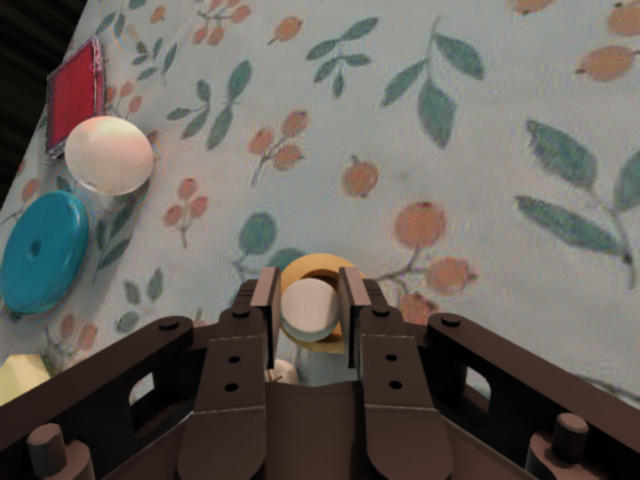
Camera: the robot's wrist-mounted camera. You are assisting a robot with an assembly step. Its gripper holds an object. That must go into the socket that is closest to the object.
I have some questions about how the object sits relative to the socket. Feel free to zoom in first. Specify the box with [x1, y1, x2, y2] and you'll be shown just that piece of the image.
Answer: [210, 230, 380, 400]
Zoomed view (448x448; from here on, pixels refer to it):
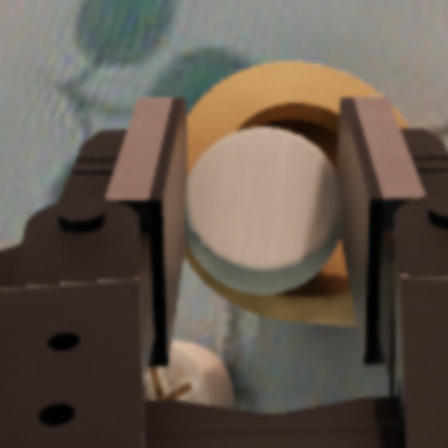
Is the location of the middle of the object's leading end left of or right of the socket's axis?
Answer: Left
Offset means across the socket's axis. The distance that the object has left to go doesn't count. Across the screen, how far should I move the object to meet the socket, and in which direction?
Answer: 3 mm to the right
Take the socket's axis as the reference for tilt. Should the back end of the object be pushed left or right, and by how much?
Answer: Right, 8°
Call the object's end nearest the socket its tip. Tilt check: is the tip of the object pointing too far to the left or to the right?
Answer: right
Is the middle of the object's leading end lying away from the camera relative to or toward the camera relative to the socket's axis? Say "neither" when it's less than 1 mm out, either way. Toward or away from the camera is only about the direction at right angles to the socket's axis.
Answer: Toward
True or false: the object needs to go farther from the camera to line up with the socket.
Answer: True
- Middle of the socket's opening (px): [302, 172]
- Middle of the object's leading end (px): [263, 222]
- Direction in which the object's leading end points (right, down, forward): [-0.02, 0.54, 0.84]
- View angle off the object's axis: 22°
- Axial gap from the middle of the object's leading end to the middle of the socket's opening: 5 mm
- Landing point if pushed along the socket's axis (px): [259, 233]
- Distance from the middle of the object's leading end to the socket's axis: 13 mm
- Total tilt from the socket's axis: 8°
